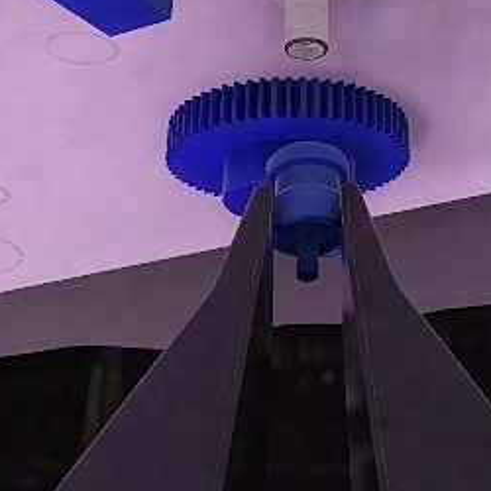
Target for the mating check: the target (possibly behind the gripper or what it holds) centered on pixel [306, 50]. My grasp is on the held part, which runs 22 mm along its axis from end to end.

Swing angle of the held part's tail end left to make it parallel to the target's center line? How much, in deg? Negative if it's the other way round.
0.0
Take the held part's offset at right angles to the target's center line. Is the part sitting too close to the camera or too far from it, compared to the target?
Too far
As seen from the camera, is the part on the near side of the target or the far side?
far
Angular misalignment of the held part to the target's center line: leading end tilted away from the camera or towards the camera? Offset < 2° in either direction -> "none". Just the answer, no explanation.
Away
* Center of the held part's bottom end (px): [308, 163]
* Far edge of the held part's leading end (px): [307, 186]
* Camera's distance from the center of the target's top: 19.0 cm
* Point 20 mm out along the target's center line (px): [306, 149]
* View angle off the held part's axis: 55.6°
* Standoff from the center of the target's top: 2.13 cm
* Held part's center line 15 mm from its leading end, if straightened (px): [307, 245]
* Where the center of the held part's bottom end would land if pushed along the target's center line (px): [308, 59]
